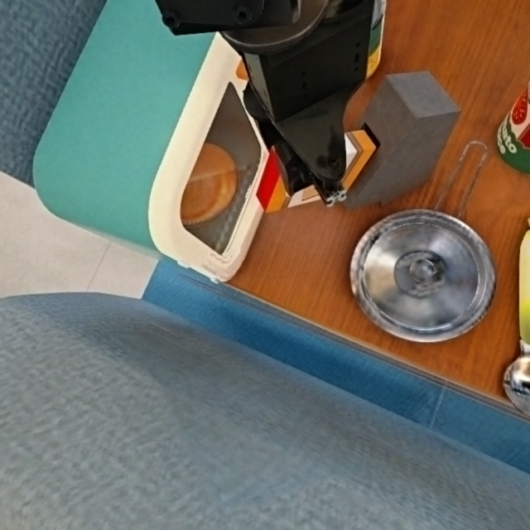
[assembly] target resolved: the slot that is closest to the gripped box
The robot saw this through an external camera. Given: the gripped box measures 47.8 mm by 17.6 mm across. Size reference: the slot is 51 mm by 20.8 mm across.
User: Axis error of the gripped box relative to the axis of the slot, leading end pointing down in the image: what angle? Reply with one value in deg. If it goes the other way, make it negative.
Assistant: 0
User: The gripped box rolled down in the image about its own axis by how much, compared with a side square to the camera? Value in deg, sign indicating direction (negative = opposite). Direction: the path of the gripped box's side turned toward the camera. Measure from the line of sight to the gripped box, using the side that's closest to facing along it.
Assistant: -35
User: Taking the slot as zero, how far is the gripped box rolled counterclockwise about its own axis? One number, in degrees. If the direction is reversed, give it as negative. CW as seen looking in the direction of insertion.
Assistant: 1
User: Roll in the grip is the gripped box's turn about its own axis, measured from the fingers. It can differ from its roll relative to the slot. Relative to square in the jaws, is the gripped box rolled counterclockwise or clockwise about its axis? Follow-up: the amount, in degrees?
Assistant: counterclockwise, 1 degree
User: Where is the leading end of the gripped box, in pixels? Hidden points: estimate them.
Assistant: x=355, y=163
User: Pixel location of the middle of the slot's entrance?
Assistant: x=355, y=159
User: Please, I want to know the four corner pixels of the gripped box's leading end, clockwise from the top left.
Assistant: x=364, y=128, x=377, y=147, x=347, y=192, x=336, y=175
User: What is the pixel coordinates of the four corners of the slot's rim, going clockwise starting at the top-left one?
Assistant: x=365, y=121, x=381, y=144, x=346, y=192, x=333, y=171
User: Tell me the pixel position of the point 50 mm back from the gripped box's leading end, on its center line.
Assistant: x=297, y=175
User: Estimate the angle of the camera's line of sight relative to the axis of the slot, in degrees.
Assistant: 49 degrees
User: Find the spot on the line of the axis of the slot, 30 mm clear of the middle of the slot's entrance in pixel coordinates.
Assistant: x=321, y=166
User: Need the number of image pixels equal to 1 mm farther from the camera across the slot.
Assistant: 0.9
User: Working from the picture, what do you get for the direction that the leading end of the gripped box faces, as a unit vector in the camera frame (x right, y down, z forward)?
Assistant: [0.88, -0.28, 0.38]
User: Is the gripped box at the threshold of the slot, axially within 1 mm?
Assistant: yes
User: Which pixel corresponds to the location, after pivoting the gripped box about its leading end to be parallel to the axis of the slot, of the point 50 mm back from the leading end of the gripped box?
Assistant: x=297, y=175
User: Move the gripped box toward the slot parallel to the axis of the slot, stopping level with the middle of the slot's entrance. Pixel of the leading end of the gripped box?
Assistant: x=355, y=162
